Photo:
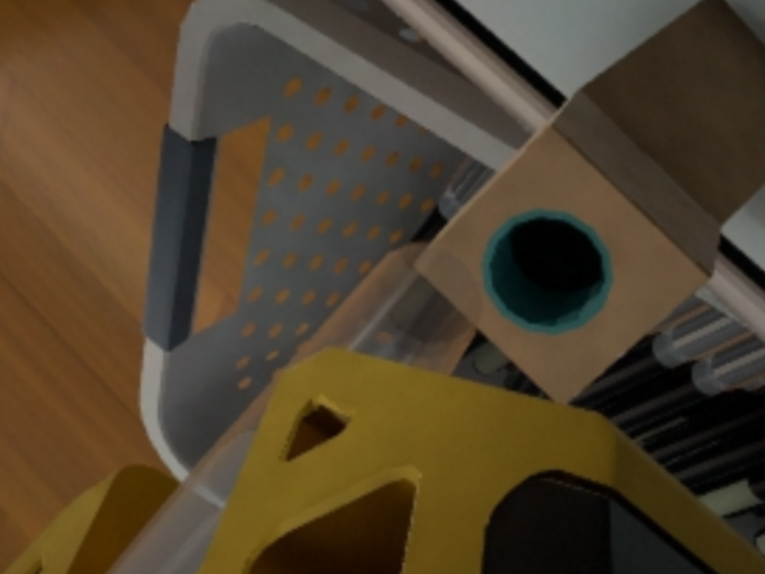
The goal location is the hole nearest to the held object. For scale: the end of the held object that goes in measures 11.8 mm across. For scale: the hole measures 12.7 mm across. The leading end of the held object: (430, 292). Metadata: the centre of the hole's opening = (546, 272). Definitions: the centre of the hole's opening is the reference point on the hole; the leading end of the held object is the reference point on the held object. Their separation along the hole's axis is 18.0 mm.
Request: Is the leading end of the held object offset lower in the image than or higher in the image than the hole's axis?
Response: Higher
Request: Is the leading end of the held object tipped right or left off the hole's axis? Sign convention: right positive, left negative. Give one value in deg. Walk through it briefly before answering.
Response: Leading end at (430, 292)
10 mm back along its center line: (405, 326)
If it were straight, that would be at (404, 326)
The difference has a component of 0.5 px right
At about 10.48 px/mm, that's 0.5 / 10.48 = 0.0 mm
Its rear end leans asin(0.0 / 10) = 0° that way
=> 0
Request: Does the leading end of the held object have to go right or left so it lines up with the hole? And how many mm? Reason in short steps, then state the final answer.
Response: Leading end at (430, 292), hole at (546, 272)
Gap along the axis ≈ 18.0 mm
Pushed straight in, it lands at (469, 241)
Its miss has a component of 78.1 px left
Scale that way ≈ 8.97 px/mm
Offset = 78.1 / 8.97 = 8.7 mm
=> Right, 8.7 mm
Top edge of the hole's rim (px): (549, 217)
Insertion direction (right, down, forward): [0.32, -0.33, 0.89]
